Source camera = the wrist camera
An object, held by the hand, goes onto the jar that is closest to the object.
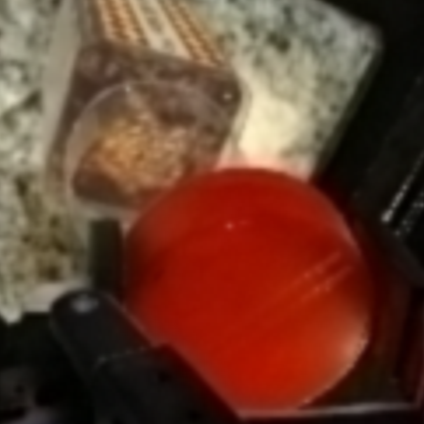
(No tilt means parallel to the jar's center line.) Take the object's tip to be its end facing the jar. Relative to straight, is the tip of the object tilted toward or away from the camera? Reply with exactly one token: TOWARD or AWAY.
AWAY
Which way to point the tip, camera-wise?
Toward the camera.
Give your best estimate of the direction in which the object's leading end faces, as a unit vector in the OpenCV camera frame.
[-0.04, -0.45, 0.89]
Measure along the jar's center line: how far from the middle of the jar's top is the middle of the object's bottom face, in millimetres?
37 mm
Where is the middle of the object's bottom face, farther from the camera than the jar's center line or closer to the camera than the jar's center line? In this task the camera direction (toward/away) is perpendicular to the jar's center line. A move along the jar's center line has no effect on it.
farther
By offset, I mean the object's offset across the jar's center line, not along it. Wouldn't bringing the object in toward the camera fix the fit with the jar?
Yes
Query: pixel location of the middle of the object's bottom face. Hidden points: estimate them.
(235, 276)
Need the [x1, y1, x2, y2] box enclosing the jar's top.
[68, 112, 251, 273]
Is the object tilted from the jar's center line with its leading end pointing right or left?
right
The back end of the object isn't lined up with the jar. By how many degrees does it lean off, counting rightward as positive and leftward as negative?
-3°
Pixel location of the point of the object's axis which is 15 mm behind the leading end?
(246, 313)
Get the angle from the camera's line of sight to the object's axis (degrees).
34
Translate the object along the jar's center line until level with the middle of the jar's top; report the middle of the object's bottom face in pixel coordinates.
(204, 198)
